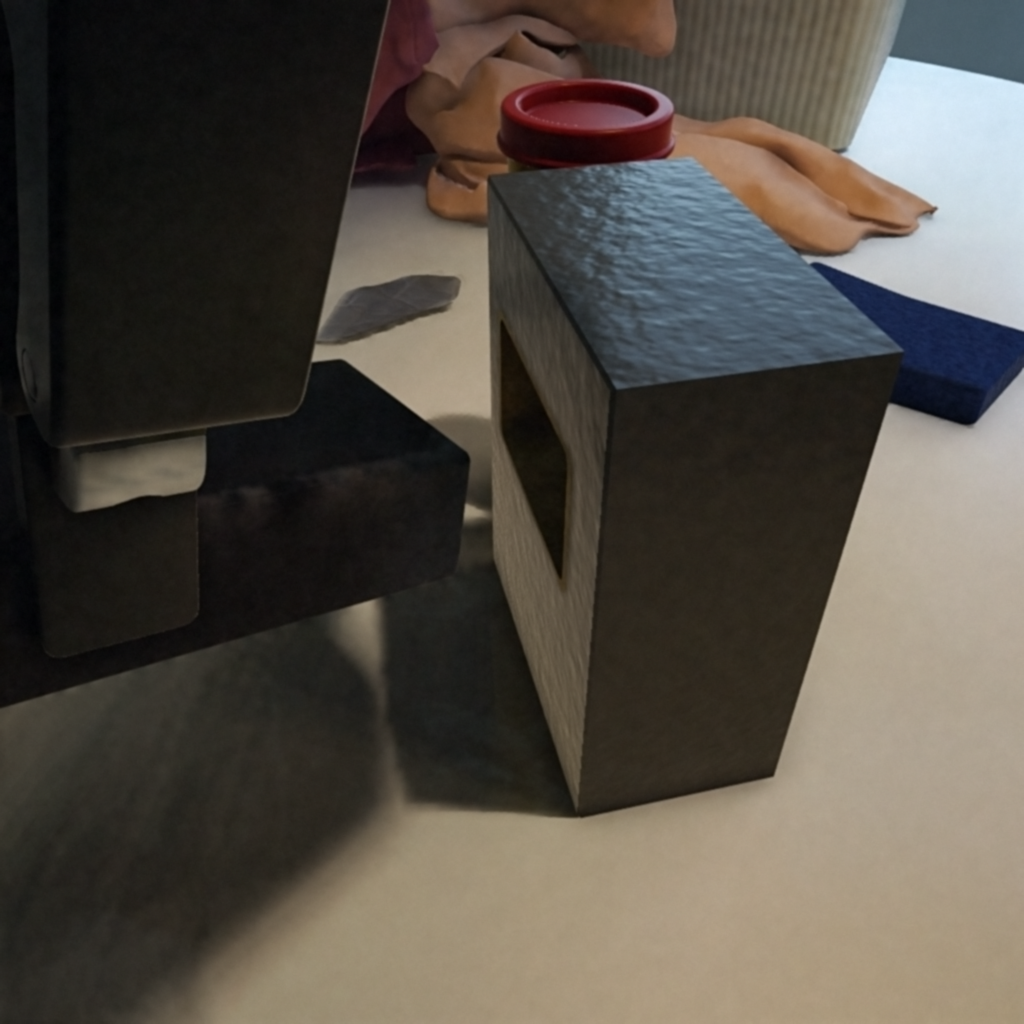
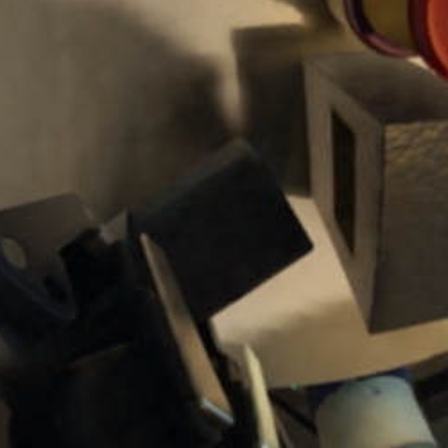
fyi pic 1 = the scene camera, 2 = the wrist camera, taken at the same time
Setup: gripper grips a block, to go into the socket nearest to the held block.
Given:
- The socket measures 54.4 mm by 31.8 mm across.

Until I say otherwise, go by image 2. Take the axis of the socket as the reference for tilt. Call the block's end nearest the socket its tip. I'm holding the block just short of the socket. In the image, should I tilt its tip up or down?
Down

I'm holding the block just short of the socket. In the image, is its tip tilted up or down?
Up
